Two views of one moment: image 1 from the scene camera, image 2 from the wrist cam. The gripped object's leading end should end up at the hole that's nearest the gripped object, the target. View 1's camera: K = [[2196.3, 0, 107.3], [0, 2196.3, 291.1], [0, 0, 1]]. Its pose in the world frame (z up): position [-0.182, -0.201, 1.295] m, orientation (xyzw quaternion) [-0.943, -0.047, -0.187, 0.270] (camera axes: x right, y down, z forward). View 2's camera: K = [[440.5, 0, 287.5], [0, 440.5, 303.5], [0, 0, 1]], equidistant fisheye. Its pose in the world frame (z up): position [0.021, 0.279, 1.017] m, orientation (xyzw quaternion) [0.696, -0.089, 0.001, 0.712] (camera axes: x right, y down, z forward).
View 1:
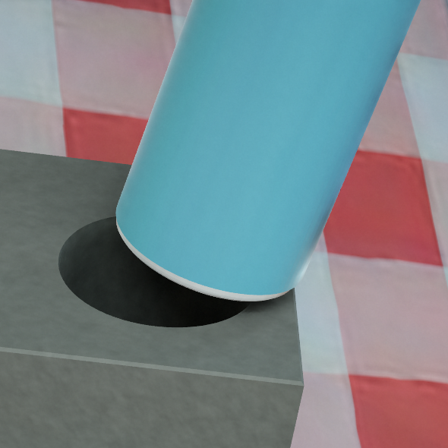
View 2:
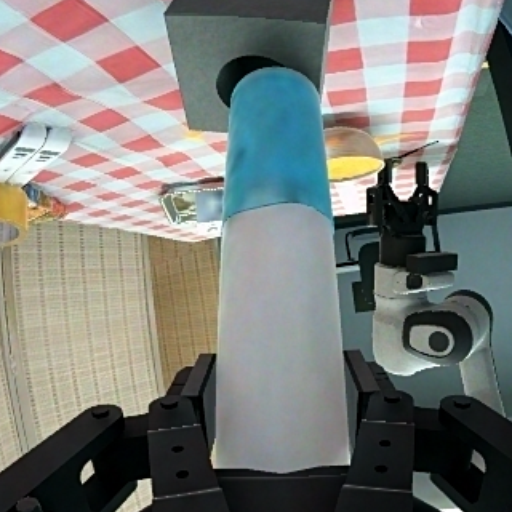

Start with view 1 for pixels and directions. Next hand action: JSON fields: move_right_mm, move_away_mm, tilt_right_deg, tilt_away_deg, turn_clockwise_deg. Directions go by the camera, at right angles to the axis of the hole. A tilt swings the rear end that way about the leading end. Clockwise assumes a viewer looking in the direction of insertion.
{"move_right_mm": -9.9, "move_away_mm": -1.4, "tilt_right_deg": -10, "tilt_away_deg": -4, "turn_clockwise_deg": 0}

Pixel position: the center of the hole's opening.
(157, 269)

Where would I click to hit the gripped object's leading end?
(204, 251)

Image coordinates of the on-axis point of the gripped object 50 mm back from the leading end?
(279, 61)

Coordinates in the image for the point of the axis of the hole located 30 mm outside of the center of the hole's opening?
(176, 157)

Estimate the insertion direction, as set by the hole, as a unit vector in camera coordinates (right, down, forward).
[-0.13, 0.82, 0.56]

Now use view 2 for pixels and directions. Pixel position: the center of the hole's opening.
(258, 89)

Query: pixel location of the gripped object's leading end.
(274, 98)

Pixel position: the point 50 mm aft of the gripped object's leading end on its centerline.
(276, 168)

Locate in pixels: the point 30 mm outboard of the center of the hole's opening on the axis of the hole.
(246, 129)

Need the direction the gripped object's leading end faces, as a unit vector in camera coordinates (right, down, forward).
[-0.03, -0.91, 0.41]

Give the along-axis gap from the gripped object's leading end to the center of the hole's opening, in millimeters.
6.1 mm

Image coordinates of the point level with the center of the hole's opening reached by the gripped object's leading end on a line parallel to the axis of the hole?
(276, 91)

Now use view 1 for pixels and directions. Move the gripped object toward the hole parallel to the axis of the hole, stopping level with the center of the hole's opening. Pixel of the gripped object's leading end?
(200, 274)

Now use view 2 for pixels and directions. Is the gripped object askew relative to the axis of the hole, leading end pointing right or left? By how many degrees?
left, 9.4°

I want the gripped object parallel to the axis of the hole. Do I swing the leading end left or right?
right
